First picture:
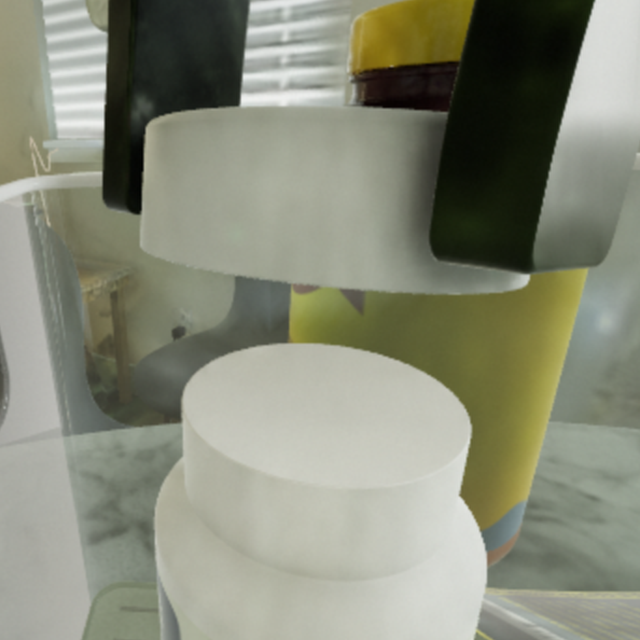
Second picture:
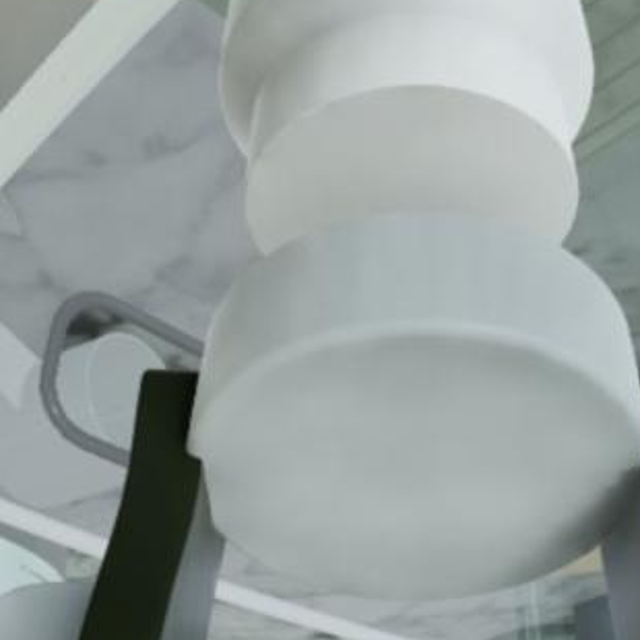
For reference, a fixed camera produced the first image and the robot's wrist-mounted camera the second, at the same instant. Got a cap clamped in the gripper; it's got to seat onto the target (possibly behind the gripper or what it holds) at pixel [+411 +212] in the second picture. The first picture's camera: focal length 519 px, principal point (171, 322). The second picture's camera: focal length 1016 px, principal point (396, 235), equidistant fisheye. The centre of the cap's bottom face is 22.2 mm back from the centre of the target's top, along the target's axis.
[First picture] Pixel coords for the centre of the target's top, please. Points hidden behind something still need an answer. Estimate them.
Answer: (316, 397)
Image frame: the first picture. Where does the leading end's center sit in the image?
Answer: (317, 257)
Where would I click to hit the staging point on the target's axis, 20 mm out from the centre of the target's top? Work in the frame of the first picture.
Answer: (325, 270)
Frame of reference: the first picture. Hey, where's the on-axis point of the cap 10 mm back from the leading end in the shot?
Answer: (327, 179)
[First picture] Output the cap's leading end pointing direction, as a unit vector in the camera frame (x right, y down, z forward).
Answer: [-0.06, 0.96, 0.26]
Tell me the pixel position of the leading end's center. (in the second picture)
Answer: (417, 376)
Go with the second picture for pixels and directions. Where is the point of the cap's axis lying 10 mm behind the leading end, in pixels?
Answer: (418, 447)
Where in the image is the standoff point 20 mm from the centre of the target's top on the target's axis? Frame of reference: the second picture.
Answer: (416, 348)
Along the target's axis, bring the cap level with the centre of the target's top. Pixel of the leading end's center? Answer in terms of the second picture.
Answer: (412, 224)
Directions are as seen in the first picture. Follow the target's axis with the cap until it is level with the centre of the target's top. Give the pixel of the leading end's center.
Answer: (308, 403)
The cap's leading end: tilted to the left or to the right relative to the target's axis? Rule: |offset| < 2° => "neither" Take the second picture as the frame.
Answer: neither
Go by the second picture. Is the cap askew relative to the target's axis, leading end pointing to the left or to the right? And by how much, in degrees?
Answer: 1° right
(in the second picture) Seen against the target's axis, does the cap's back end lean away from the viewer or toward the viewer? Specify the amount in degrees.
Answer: 9° toward
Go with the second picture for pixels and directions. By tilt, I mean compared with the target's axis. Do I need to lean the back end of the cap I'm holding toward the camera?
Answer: No.
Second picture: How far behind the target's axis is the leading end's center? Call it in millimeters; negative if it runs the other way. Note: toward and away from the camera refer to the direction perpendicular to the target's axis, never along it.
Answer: 2.3
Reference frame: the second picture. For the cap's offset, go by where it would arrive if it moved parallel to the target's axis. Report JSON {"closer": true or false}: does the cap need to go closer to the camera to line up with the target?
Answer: {"closer": true}
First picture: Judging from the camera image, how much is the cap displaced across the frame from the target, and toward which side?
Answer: 1.2 mm toward the left
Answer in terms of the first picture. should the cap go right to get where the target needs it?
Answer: yes
